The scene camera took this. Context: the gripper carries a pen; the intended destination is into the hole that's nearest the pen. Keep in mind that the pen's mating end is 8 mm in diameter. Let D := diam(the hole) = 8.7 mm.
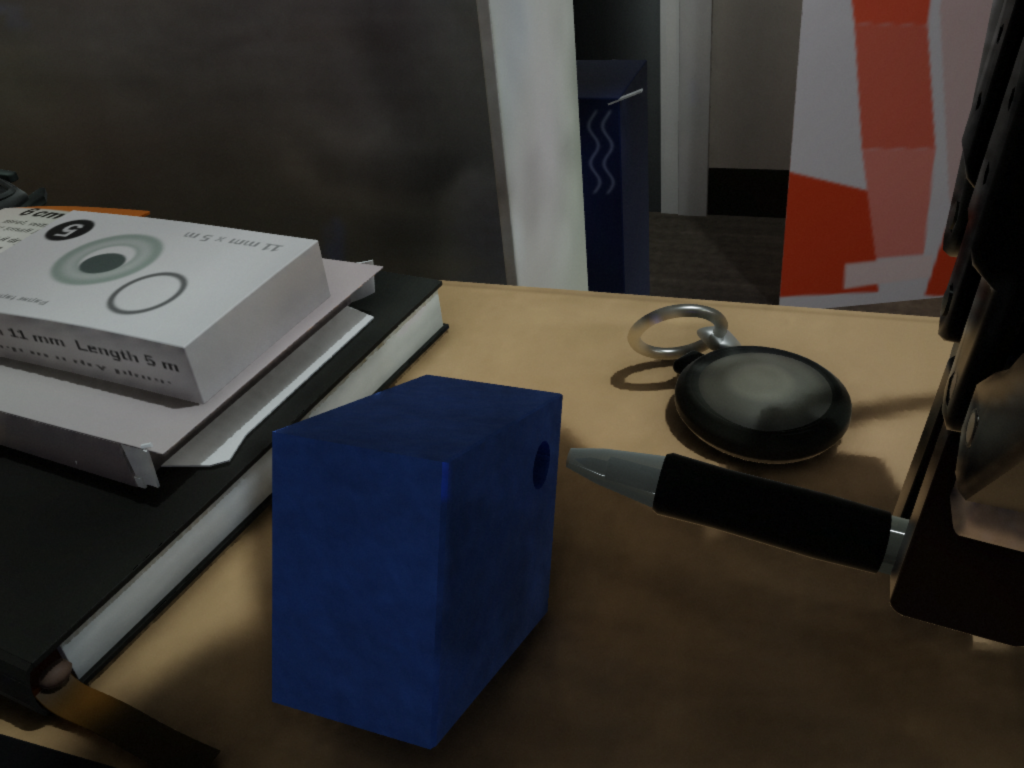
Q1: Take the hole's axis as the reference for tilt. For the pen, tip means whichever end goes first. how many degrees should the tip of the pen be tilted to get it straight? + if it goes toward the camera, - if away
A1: -6.8°
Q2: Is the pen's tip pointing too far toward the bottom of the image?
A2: No
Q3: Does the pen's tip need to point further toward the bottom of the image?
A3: Yes
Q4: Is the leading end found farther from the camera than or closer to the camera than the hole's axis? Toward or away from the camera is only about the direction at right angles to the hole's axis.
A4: farther
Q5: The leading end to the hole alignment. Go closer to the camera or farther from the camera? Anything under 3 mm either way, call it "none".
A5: closer
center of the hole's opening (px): [541, 465]
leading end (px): [568, 457]
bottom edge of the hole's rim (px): [537, 489]
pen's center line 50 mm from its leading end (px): [849, 533]
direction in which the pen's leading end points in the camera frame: [-0.94, -0.24, 0.24]
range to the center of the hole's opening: 16.3 cm
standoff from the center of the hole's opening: 2.5 mm
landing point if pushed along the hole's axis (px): [555, 455]
